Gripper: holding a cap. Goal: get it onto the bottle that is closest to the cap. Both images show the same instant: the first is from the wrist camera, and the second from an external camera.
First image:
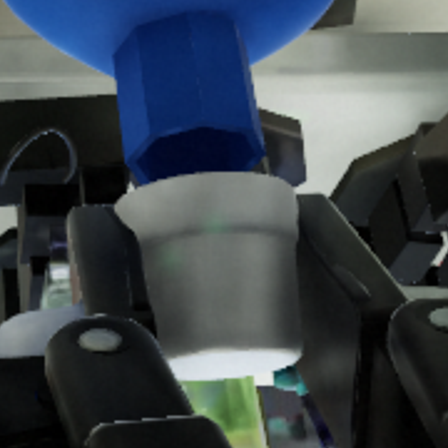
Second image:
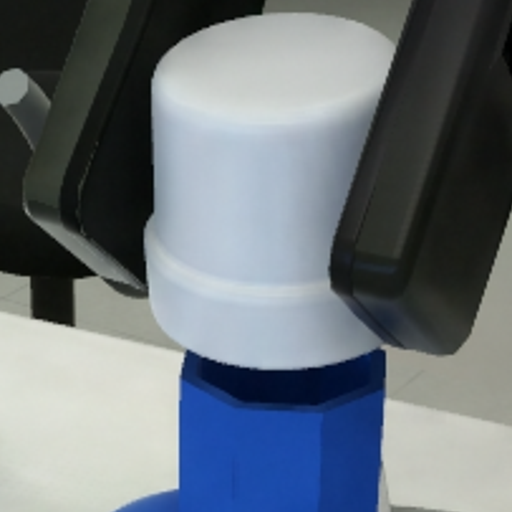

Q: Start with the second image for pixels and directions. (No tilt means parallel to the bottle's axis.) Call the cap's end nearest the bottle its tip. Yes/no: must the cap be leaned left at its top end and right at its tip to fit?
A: no
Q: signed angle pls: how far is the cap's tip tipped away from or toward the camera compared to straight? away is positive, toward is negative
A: +9°
